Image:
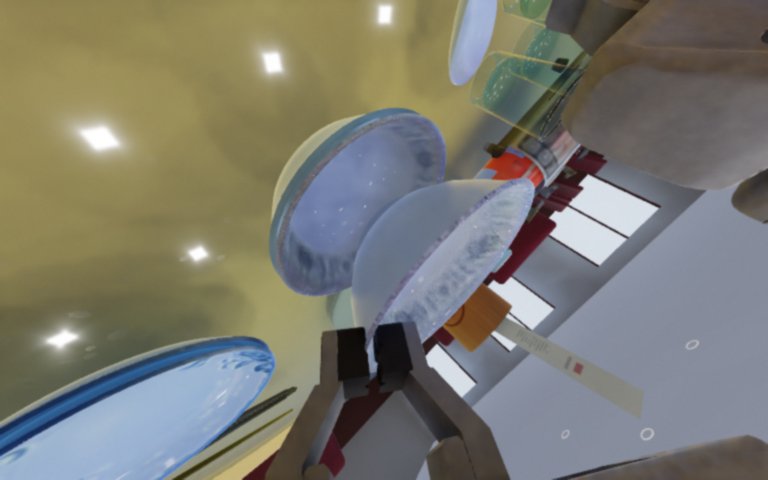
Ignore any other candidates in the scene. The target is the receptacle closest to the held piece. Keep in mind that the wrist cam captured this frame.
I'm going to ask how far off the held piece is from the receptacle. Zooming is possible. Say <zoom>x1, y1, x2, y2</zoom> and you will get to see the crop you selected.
<zoom>160, 50, 520, 410</zoom>
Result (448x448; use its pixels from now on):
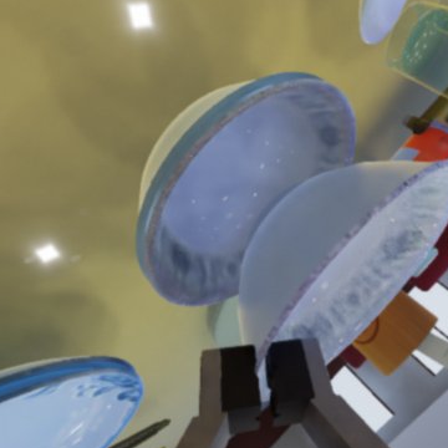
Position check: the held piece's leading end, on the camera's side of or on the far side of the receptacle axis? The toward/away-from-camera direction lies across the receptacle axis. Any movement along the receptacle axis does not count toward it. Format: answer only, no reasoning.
Far side
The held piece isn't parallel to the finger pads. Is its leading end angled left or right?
Left
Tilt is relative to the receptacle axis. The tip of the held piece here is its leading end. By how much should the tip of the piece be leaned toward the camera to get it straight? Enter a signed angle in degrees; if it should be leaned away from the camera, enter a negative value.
6°
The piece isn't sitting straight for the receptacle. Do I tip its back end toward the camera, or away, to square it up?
Away
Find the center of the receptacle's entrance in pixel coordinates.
[271, 213]
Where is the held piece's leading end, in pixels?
[288, 227]
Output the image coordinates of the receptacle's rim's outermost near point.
[199, 151]
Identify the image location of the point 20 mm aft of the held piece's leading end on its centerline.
[318, 252]
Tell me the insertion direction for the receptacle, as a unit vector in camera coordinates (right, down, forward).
[-0.68, -0.61, 0.42]
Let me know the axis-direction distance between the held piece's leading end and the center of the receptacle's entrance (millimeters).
6
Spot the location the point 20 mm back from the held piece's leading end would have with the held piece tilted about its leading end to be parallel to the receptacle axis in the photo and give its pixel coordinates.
[319, 253]
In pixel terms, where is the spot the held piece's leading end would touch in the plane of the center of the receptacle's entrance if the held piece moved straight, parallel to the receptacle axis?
[280, 220]
